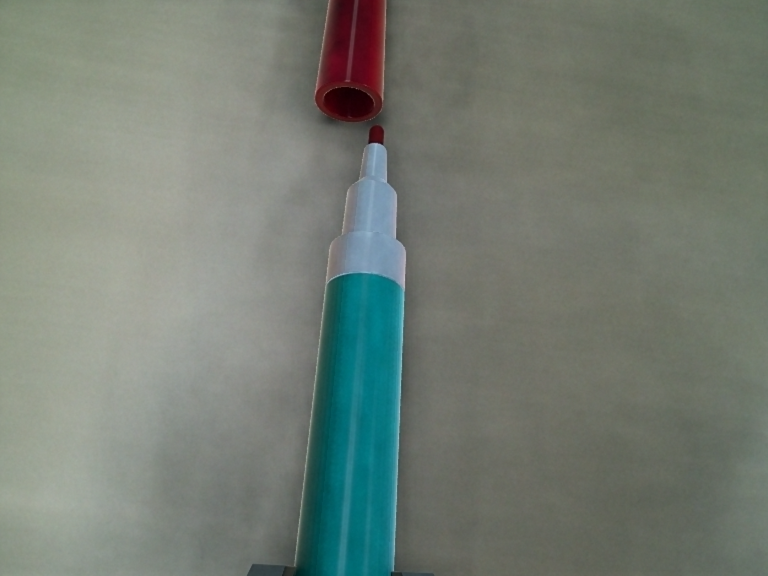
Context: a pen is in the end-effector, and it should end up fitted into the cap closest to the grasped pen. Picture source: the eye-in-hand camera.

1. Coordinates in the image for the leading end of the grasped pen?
(377, 127)
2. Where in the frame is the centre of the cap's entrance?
(348, 103)
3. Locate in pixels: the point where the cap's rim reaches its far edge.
(348, 118)
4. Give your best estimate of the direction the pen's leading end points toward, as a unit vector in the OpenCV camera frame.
[0.05, -0.89, 0.46]
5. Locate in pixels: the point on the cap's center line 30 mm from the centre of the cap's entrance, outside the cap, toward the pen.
(338, 216)
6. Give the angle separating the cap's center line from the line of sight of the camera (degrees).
56 degrees
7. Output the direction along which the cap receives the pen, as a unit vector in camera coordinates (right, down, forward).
[0.06, -0.96, 0.28]
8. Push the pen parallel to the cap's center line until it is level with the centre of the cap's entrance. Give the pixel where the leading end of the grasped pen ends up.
(379, 99)
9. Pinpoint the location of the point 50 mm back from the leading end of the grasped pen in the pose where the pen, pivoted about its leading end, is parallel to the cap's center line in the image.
(361, 334)
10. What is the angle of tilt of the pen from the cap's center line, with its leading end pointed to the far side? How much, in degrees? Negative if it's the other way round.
11
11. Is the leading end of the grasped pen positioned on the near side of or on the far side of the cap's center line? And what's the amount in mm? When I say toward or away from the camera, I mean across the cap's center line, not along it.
near side, 3.1 mm
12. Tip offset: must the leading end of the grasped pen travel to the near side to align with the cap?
no
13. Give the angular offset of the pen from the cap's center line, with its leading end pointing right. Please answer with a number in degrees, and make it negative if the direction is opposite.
0
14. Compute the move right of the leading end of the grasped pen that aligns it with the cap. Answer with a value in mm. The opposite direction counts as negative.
-7.3
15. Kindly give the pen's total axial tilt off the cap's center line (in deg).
11 degrees
